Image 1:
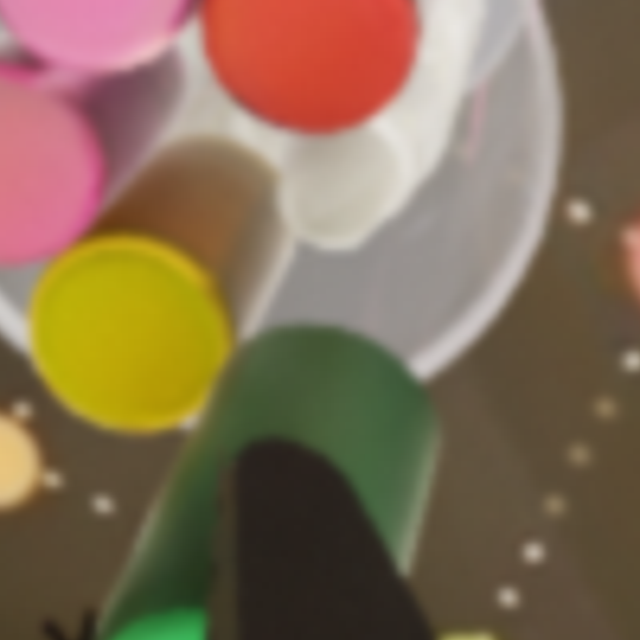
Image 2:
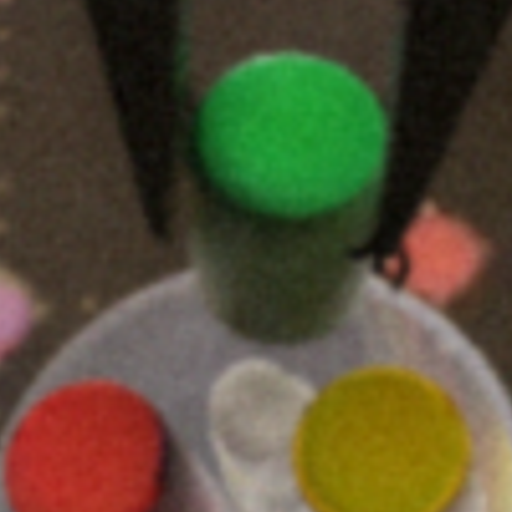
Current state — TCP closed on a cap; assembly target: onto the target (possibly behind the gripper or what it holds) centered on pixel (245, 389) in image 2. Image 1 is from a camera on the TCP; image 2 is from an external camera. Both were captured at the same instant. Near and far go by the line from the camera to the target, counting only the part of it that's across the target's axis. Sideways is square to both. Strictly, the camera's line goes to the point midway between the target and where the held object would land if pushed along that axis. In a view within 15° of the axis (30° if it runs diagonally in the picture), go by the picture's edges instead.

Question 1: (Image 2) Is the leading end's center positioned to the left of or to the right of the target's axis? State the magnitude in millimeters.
right, 8.7 mm
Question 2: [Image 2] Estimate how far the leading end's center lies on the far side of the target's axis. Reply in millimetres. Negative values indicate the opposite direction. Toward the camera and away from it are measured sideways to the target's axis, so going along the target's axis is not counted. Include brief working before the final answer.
Image 2: leading end at [281, 264], target at [245, 389]
Image 1: leading end at [324, 419], target at [323, 215]
Let g be the gap along the axis, d the offset away from image 2's camera, and s the offset to the right in image 2
s ≈ 8.7 mm
In image 2 it looks 8.0 mm out along the axis: 0.38 g + 0.92 d - 0.07 s = 8.0
In image 1 it looks 12.6 mm out along the axis: 0.42 g - 0.35 d + 0.84 s = 12.6
Solving: g = 15.2 mm, d = 3.1 mm
=> 3.1
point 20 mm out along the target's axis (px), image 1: [267, 332]
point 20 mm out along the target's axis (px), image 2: [199, 316]
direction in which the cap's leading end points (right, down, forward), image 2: [-0.05, 0.47, 0.88]
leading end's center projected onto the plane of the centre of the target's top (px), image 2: [308, 323]
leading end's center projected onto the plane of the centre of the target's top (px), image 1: [358, 321]
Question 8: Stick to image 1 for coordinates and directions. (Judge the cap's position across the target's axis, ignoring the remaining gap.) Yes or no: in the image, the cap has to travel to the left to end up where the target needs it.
Yes
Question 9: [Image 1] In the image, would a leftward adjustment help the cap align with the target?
Yes
